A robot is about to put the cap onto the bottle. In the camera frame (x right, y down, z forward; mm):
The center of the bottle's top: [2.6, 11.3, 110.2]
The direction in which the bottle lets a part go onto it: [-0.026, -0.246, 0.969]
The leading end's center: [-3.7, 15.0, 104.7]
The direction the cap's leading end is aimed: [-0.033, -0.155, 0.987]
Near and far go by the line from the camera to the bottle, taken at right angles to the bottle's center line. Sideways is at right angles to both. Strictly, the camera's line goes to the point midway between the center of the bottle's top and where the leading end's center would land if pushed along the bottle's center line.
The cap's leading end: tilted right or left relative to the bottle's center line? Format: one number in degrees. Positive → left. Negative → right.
1

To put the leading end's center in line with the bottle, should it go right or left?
Right

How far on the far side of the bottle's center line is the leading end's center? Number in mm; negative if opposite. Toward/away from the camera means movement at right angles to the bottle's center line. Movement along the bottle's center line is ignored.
1.9

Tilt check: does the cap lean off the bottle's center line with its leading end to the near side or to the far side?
Far side
